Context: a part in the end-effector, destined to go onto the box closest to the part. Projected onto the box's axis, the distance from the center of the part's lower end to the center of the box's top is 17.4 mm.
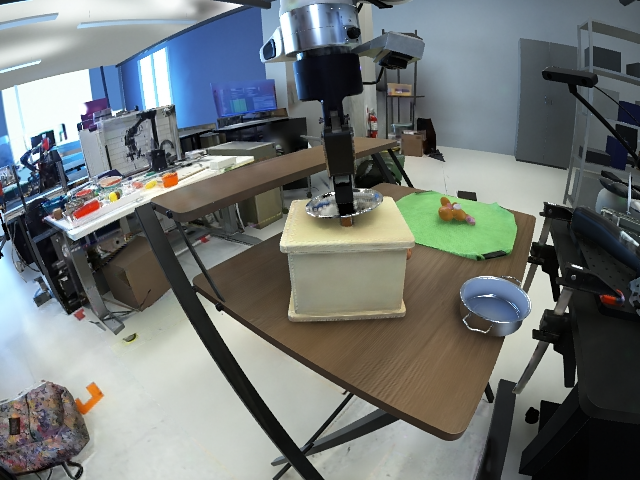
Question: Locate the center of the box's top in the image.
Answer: (344, 216)
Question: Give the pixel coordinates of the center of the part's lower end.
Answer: (344, 203)
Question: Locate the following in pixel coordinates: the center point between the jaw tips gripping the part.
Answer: (343, 198)
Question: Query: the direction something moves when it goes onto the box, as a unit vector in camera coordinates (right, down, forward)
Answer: [0.05, 0.89, 0.45]
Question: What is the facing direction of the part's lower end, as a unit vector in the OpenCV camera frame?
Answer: [0.17, 0.88, 0.44]
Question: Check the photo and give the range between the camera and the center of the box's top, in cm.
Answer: 40.6 cm
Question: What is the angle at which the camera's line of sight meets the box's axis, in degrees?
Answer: 67.3
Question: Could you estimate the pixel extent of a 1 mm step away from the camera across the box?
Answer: 0.3
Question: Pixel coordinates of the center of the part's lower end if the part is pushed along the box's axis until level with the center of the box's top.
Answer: (344, 216)
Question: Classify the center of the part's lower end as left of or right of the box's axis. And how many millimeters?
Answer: 0.2 mm left
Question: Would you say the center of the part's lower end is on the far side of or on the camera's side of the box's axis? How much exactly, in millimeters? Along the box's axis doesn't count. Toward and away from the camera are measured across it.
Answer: Can't tell exactly from this view: somewhere between 6.0 mm to the camera's side and 8.0 mm to the far side. A closer look or another angle would help.
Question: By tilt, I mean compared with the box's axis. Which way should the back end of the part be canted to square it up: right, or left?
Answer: It should be canted right.
